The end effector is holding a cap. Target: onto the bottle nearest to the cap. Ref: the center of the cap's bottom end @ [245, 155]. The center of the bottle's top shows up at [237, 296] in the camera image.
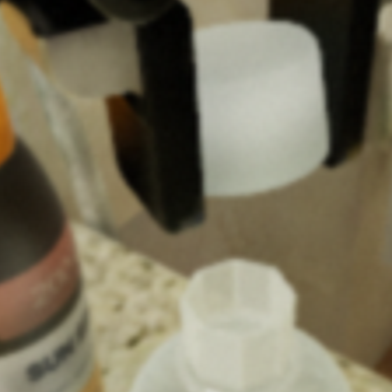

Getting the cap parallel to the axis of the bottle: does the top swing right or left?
Right

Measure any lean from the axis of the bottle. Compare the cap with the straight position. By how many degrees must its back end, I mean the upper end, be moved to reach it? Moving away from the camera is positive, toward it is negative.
-9°

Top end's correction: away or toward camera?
toward

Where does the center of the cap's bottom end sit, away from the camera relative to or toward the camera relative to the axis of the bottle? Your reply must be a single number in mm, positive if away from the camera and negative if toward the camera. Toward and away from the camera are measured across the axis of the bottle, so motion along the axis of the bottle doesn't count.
0
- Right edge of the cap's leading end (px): [329, 143]
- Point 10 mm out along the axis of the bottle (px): [236, 260]
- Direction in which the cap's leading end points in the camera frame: [0.15, 0.81, 0.57]
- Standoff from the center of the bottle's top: 34 mm
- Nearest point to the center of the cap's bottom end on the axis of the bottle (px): [233, 157]
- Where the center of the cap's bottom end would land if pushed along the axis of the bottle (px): [246, 295]
